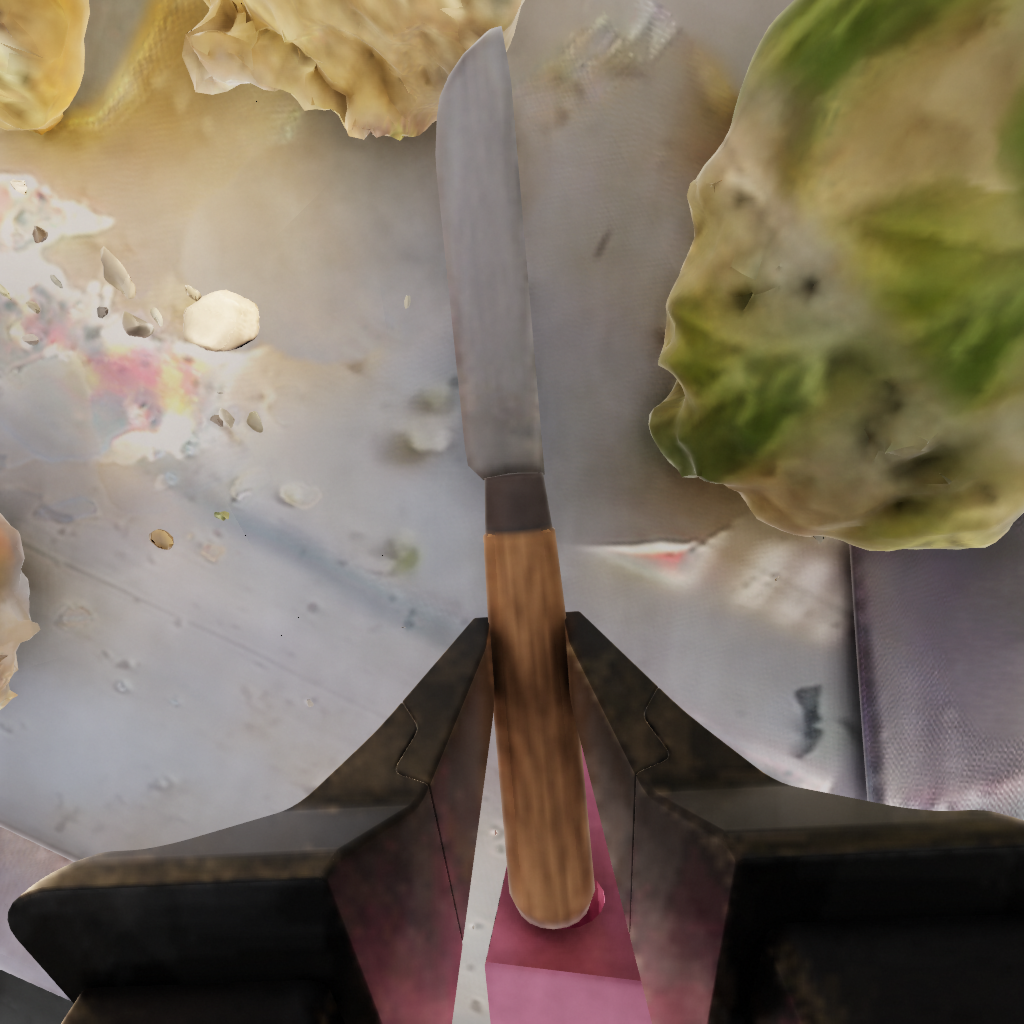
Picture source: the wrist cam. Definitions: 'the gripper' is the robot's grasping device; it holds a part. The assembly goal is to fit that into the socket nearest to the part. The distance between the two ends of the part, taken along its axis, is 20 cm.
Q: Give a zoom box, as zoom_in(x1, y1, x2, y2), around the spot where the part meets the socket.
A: zoom_in(330, 490, 770, 930)
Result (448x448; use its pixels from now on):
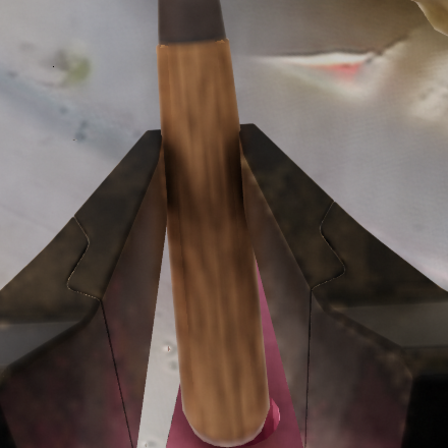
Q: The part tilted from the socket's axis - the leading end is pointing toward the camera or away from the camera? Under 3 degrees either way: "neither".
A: neither
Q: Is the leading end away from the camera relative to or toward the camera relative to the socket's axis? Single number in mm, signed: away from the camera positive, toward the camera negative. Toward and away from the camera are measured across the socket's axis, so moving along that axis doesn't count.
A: -5
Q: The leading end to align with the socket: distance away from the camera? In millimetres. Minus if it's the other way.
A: 5
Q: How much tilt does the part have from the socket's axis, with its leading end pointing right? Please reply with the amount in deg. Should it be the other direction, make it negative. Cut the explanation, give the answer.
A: 0
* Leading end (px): (227, 422)
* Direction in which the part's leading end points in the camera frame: [0.10, 0.99, 0.10]
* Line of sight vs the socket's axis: 44 degrees
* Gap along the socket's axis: 3 mm
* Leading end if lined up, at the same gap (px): (235, 403)
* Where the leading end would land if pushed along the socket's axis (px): (228, 433)
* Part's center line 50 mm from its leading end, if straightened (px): (210, 230)
